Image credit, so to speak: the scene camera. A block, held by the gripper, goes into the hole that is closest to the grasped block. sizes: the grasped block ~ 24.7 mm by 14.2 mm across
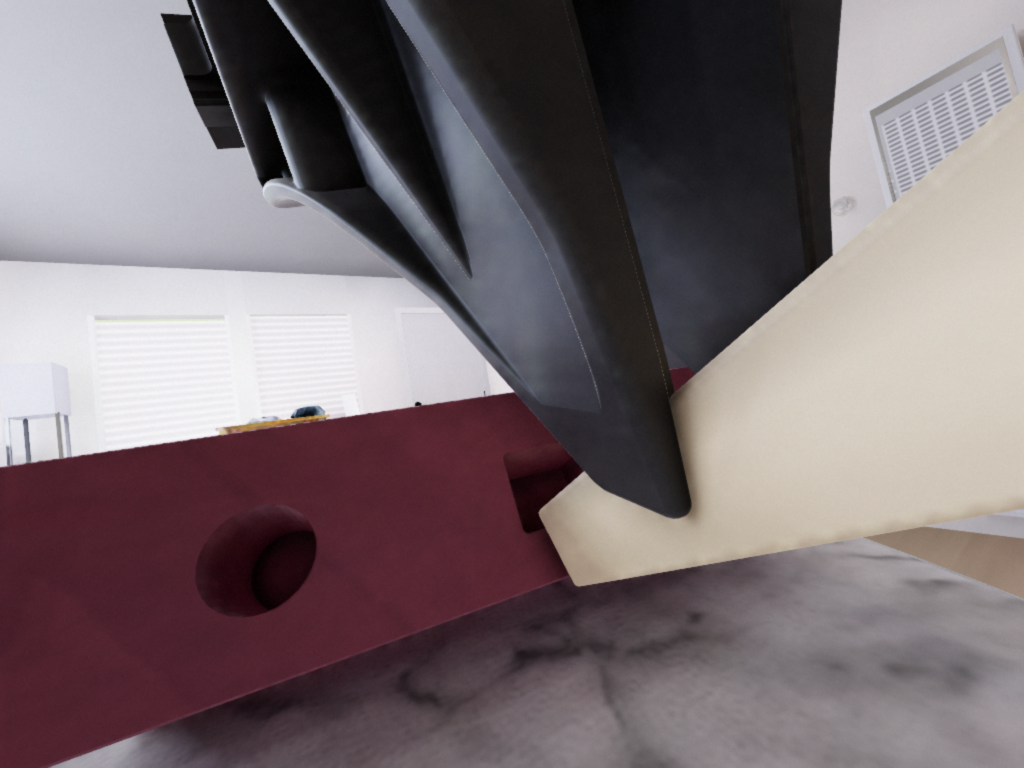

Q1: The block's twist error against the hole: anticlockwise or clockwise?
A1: The twist error is anticlockwise.
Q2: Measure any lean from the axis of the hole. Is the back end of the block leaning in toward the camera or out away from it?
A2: toward
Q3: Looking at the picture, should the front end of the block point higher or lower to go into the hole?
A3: higher
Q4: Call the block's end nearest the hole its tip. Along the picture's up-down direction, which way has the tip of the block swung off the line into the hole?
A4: Downward
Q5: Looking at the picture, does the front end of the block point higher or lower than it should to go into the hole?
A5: lower
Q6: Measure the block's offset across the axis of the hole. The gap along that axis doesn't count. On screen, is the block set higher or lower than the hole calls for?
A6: lower
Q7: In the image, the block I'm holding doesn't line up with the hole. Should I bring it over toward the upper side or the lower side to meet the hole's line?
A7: upper
